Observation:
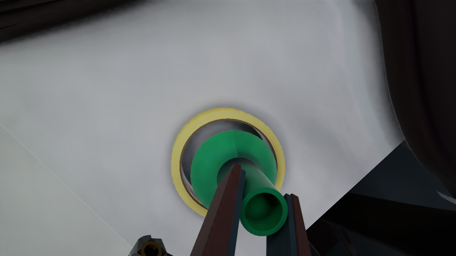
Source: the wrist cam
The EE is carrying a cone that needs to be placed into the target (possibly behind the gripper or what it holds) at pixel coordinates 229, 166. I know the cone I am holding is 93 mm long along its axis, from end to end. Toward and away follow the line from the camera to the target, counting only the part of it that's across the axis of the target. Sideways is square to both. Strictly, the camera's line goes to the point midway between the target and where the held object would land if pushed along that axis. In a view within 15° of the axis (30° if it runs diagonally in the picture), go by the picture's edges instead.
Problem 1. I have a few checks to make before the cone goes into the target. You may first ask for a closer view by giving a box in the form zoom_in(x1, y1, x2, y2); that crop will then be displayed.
zoom_in(110, 56, 310, 256)
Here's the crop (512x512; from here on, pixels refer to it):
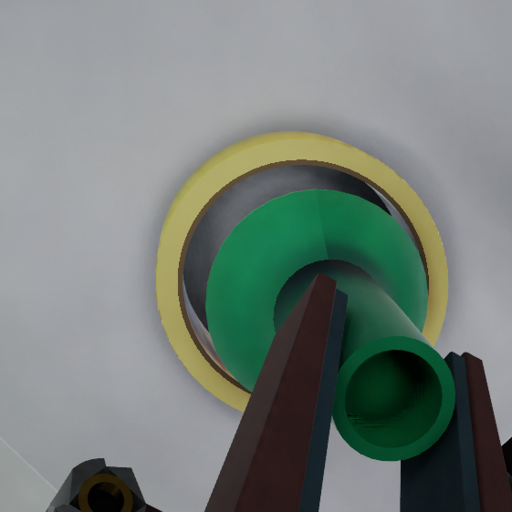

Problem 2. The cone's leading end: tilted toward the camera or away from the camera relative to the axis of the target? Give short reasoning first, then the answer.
Leading end at [317, 299]
50 mm back along its center line: [347, 342]
If it were straight, that would be at [345, 351]
The difference has a component of 7.0 px toward the camera
At about 3.98 px/mm, that's 7.0 / 3.98 = 1.8 mm
Its rear end leans asin(1.8 / 50) = 2° that way, so its leading end points away from the camera
Answer: away

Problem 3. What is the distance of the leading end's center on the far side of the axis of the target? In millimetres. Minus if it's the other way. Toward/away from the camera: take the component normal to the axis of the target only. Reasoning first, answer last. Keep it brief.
Leading end at [317, 299], target at [307, 283]
Gap along the axis ≈ 5.7 mm
Pushed straight in, it lands at [315, 295]
Its miss has a component of 13.7 px away from the camera
Scale that way ≈ 3.03 px/mm
Offset = 13.7 / 3.03 = 4.5 mm
Answer: +4.5
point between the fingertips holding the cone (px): [375, 357]
